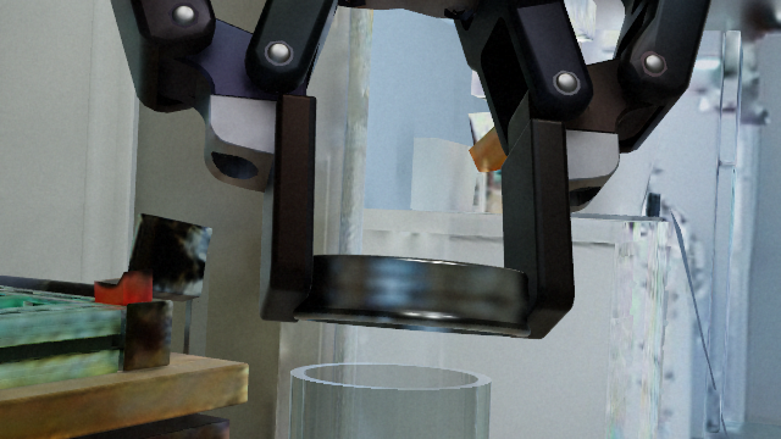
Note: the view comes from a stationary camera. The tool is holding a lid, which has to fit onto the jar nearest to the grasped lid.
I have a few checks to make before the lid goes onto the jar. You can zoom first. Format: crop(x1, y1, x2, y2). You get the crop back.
crop(210, 49, 600, 439)
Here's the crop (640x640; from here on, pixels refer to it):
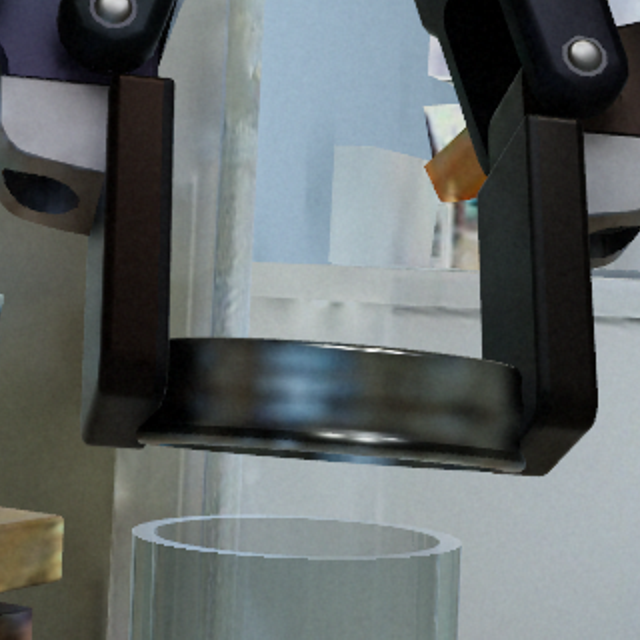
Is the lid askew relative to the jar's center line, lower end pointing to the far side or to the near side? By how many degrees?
7 degrees to the near side
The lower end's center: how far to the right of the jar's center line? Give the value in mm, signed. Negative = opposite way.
3.4
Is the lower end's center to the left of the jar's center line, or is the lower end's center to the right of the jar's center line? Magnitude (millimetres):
3.4 mm right
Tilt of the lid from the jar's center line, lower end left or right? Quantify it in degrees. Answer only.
2 degrees left
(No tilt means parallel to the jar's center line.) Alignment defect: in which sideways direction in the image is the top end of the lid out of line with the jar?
Right
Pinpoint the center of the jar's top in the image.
(296, 534)
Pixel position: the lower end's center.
(329, 457)
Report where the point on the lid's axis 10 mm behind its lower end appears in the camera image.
(336, 368)
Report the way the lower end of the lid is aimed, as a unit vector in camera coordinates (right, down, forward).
[-0.08, 0.99, -0.11]
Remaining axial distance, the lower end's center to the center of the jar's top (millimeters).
9.1 mm
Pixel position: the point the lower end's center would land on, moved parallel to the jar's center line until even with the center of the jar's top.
(326, 538)
